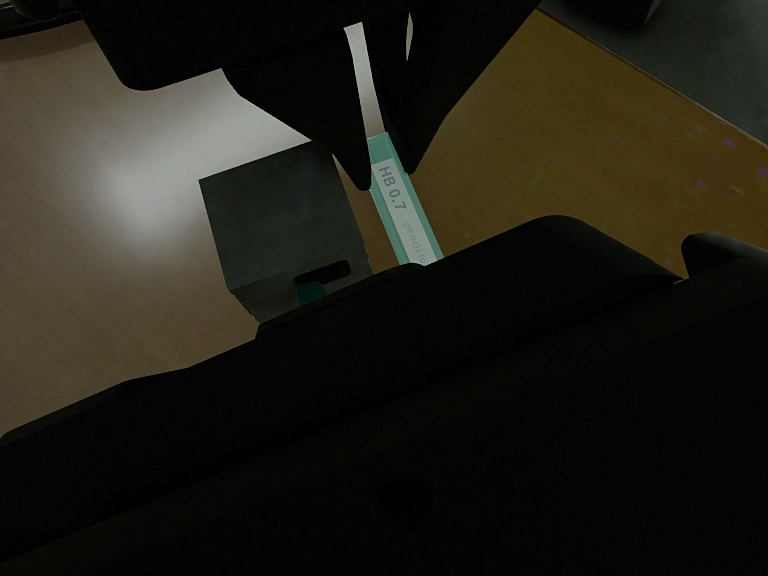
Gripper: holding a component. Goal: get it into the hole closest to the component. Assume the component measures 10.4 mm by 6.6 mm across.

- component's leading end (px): [307, 285]
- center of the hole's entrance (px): [322, 276]
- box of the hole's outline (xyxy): [290, 258, 352, 293]
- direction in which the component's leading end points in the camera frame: [-0.32, -0.87, 0.38]
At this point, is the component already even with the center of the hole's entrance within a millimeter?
yes
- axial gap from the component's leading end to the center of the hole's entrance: 0.3 mm
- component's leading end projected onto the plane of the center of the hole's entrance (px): [307, 283]
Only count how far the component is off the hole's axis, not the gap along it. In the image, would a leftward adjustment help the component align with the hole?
No
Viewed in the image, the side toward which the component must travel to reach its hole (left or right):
Right
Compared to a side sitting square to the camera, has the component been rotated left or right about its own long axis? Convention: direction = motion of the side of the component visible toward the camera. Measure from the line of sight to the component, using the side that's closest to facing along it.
right
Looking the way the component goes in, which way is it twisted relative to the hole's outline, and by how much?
Clockwise, 15°
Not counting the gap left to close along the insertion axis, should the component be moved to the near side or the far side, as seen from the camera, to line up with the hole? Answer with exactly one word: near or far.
near
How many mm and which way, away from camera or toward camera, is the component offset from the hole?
1.5 mm away from the camera.
